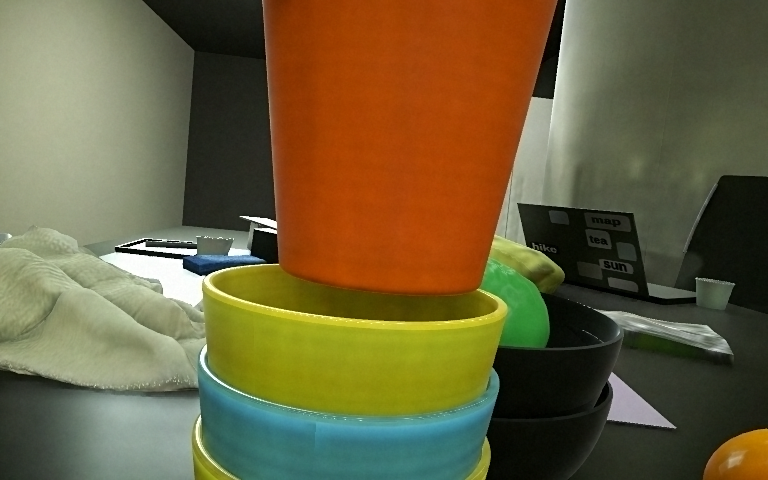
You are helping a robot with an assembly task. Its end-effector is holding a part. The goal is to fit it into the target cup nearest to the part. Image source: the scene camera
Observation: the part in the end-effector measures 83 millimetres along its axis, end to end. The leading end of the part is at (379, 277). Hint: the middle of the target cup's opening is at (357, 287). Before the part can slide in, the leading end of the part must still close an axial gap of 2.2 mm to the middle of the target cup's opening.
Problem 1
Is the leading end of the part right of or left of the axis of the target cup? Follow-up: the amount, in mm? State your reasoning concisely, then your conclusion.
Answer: Leading end at (379, 277), target cup at (357, 287)
Gap along the axis ≈ 2.2 mm
Pushed straight in, it lands at (378, 285)
Its miss has a component of 21.2 px right
Scale that way ≈ 3.69 px/mm
Offset = 21.2 / 3.69 = 5.7 mm
Answer: 5.7 mm right

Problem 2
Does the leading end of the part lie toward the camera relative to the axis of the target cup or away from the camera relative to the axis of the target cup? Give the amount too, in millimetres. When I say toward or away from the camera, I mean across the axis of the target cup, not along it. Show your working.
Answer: Leading end at (379, 277), target cup at (357, 287)
Gap along the axis ≈ 2.2 mm
Pushed straight in, it lands at (378, 285)
Its miss has a component of 3.6 px away from the camera
Scale that way ≈ 0.64 px/mm
Offset = 3.6 / 0.64 = 5.6 mm
Answer: 5.6 mm away

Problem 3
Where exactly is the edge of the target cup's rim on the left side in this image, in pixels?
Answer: (218, 273)

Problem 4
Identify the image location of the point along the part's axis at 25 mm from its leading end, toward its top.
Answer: (388, 187)

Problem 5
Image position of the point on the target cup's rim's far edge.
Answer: (361, 268)

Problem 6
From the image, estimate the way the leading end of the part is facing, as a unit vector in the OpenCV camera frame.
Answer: [-0.10, 0.99, 0.07]

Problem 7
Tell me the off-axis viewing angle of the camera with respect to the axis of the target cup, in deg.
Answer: 80

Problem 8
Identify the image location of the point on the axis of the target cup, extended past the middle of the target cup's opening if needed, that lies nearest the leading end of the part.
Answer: (358, 278)

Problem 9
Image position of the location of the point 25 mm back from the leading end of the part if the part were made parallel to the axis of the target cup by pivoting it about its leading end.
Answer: (389, 187)

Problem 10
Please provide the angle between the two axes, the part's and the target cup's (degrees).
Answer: 1
